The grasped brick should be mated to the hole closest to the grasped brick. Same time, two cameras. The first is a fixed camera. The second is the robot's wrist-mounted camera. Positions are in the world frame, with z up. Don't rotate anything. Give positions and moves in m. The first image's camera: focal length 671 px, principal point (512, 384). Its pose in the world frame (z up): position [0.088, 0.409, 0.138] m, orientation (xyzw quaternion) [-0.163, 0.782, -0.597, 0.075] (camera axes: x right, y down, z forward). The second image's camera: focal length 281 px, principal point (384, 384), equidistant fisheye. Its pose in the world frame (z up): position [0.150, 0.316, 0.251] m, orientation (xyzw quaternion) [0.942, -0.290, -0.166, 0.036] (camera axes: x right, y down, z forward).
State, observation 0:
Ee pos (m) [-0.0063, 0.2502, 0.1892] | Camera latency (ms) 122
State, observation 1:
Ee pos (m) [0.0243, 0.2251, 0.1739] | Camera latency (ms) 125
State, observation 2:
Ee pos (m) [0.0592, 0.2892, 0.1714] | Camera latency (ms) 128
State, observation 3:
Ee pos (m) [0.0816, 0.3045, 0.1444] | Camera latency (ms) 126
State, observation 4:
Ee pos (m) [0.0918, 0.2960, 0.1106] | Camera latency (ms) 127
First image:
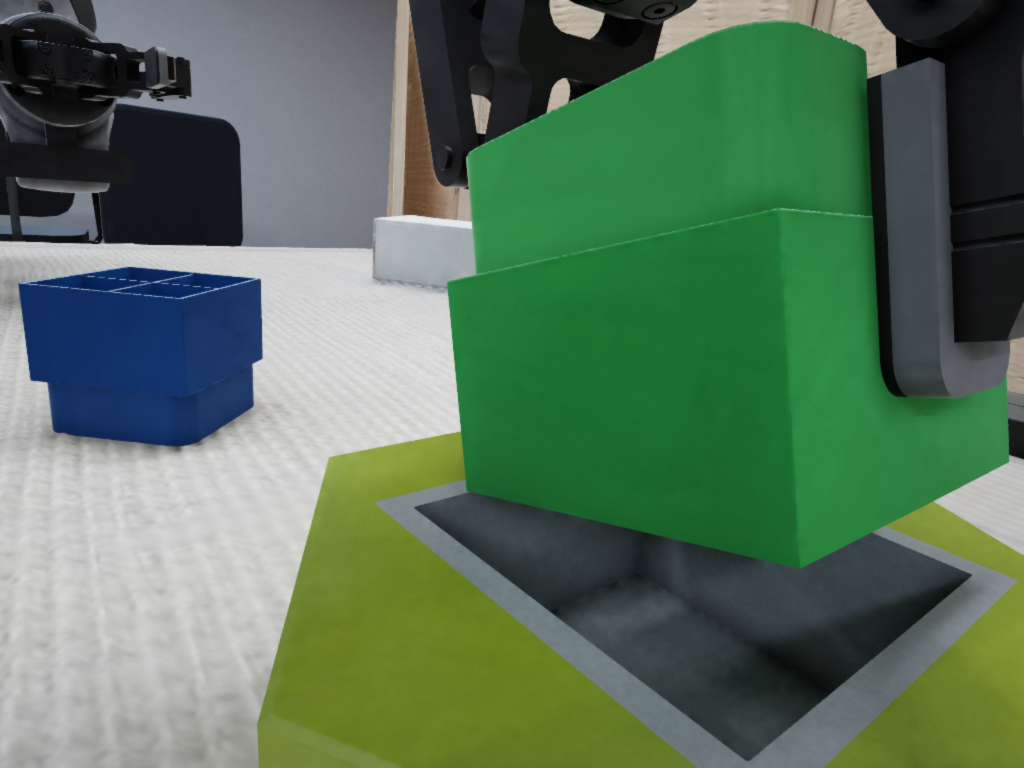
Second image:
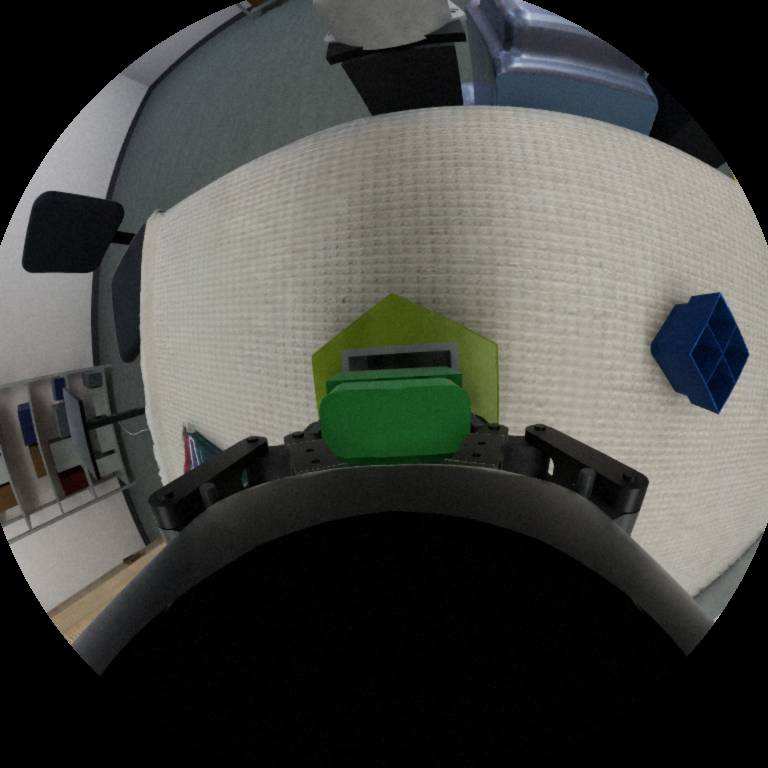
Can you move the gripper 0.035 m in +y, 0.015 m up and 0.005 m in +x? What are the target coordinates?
[0.0968, 0.3310, 0.1256]
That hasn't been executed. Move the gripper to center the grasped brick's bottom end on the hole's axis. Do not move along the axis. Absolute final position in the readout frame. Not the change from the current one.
[0.0962, 0.3017, 0.1106]
